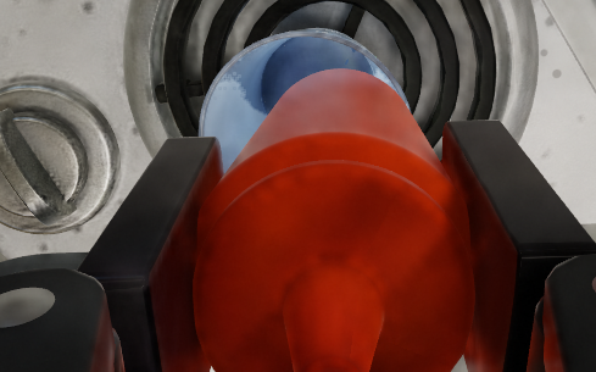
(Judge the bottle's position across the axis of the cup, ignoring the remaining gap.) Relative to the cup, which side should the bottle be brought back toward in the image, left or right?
Left
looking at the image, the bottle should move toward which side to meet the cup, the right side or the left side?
the left side
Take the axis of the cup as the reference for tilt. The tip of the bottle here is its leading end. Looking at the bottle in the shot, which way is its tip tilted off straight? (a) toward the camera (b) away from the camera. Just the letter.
b
